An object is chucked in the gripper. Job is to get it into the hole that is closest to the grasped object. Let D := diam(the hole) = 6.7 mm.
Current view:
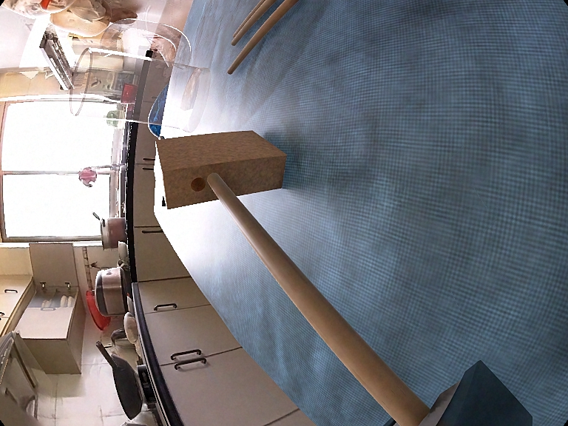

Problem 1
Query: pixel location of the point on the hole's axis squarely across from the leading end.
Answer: (202, 192)

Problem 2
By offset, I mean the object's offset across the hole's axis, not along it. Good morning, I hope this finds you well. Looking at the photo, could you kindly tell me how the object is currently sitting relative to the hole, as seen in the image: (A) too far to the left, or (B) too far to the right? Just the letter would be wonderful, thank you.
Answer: B

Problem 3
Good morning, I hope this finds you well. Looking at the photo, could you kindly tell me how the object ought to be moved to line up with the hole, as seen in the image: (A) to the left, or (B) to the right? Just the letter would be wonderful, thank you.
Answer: A

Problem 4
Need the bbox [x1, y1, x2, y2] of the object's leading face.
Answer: [206, 172, 218, 183]

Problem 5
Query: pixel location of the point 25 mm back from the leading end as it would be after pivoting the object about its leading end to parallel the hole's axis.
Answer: (234, 212)

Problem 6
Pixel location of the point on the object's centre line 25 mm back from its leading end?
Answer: (238, 212)

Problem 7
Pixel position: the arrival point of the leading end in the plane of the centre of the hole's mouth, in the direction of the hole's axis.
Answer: (208, 171)

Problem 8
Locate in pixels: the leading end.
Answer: (212, 178)

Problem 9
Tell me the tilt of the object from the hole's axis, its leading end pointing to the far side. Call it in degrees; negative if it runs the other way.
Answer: -2

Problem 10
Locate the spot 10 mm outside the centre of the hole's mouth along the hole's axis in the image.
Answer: (204, 196)

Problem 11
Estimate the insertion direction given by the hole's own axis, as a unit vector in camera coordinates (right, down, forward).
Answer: [-0.51, -0.55, 0.66]

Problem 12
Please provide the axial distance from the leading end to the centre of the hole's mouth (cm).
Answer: 0.66

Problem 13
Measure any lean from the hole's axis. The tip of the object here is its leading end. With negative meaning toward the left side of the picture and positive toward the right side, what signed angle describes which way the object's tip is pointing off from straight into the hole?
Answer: -2°

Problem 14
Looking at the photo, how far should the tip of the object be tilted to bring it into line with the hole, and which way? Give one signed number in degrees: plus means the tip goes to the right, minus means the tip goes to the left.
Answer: 2°

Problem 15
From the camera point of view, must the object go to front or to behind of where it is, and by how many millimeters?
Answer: To behind, 3.3 mm

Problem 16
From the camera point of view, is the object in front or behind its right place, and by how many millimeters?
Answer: In front, 3.3 mm
